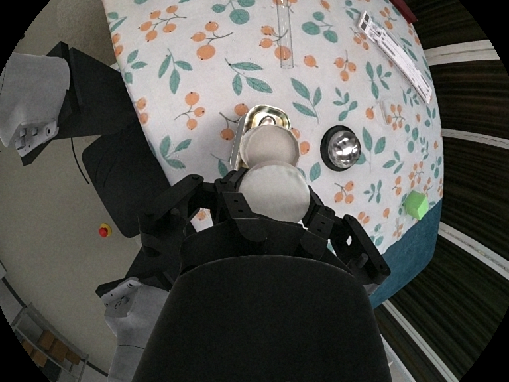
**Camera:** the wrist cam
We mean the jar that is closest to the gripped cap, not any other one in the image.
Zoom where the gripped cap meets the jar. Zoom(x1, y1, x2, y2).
zoom(150, 60, 380, 290)
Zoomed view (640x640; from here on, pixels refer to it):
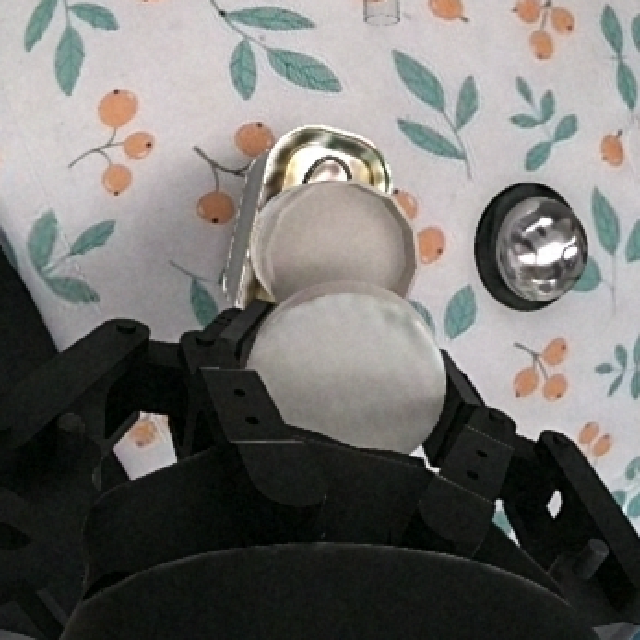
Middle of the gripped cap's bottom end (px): (344, 374)
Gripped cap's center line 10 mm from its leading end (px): (345, 388)

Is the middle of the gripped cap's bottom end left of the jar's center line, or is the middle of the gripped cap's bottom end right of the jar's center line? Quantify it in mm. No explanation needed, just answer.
3.7 mm left

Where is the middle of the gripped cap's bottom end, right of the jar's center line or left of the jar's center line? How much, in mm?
3.7 mm left
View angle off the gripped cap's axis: 23°
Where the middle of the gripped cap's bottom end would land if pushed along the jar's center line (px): (332, 360)

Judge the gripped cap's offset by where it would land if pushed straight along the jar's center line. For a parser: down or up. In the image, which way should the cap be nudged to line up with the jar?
up

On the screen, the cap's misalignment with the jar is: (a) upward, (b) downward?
(b) downward

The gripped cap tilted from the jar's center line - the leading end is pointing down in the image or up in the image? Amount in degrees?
5° up
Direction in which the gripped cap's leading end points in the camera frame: [0.07, -0.38, 0.92]
